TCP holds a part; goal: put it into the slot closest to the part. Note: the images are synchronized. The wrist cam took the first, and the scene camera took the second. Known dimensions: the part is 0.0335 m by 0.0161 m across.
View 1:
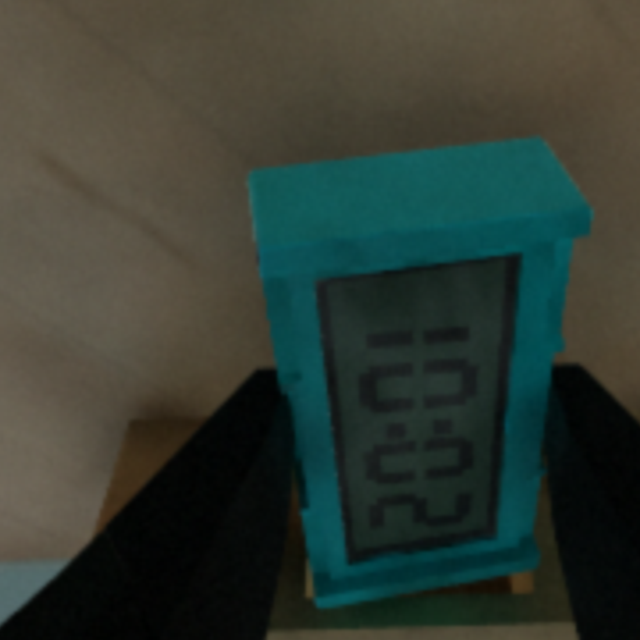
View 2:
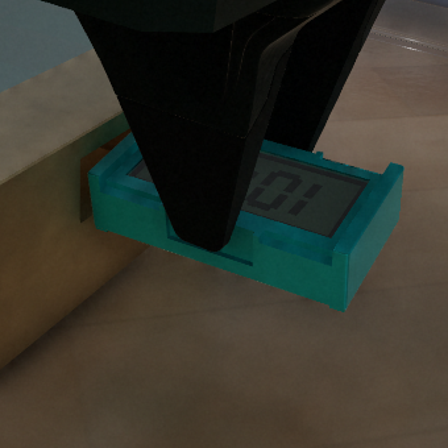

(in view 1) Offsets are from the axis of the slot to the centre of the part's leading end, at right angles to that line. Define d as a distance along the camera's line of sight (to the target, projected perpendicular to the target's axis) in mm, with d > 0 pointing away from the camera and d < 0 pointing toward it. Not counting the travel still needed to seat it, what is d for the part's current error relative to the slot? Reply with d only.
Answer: -0.9

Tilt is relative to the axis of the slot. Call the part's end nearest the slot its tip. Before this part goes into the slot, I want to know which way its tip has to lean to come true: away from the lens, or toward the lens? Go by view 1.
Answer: Toward the lens

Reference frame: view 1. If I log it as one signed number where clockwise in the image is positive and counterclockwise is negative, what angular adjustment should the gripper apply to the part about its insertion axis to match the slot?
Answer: 10°

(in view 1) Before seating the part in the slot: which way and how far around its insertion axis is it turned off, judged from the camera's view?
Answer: counterclockwise 10°

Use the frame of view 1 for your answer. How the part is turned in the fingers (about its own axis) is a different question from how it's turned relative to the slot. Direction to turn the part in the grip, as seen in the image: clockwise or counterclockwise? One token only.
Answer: clockwise

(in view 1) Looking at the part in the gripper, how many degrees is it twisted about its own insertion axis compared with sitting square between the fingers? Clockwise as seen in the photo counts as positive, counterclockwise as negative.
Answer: -12°

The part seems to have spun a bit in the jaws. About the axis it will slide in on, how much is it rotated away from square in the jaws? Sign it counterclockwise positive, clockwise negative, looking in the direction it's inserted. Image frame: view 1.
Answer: 12°
